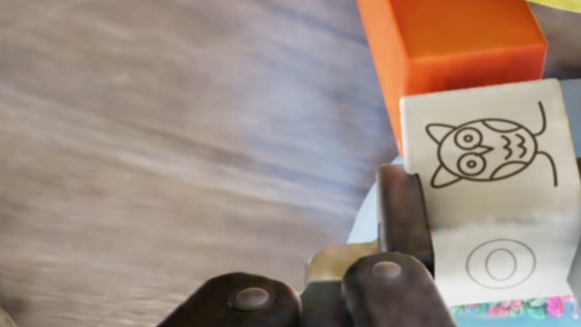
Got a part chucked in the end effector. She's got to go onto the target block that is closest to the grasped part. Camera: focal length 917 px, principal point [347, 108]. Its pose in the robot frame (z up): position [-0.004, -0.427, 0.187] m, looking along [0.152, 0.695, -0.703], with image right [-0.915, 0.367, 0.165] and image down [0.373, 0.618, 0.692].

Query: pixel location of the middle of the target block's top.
[471, 105]
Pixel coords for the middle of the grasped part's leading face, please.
[482, 132]
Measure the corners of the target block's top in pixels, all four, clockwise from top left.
[404, 60], [550, 43], [531, 144], [400, 162]
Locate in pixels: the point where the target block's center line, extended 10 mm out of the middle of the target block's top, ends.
[485, 140]
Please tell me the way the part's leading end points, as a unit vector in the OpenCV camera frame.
[-0.02, -0.78, 0.63]
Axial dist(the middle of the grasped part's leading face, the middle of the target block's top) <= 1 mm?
no
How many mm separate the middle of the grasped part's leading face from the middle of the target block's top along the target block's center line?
7 mm
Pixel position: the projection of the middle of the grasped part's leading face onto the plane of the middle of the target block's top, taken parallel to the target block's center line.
[472, 107]
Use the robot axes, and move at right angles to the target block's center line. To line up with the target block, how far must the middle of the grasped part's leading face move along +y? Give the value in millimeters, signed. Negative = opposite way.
-1
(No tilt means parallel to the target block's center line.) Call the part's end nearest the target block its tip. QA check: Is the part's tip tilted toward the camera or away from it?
The tip is tilted 3° toward the camera.
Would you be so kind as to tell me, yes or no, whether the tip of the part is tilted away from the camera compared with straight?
No
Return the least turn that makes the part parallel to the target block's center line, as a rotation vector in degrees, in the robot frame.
[3, -10, 0]
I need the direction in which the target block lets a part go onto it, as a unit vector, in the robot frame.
[0.00, 0.00, -1.00]
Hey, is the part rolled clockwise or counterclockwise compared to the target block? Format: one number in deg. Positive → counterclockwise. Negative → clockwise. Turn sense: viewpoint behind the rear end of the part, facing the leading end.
10
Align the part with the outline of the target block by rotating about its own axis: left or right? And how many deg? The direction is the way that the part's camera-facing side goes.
10° right
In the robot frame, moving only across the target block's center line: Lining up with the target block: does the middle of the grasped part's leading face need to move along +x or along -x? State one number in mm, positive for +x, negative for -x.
0
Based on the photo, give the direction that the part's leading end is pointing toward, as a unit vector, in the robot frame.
[-0.18, -0.05, -0.98]
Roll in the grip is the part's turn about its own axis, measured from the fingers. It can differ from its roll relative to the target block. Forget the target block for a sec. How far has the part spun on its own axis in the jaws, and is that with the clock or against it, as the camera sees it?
10 degrees against the clock
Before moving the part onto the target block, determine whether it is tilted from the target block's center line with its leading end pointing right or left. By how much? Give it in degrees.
10° right
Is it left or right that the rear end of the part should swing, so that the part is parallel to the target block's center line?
right
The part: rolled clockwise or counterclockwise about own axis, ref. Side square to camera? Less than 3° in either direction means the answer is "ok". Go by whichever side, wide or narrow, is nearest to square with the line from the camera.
ok
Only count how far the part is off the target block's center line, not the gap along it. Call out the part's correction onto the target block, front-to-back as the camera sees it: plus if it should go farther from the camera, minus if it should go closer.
-1 mm
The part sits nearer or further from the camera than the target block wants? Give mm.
Further, 1 mm.
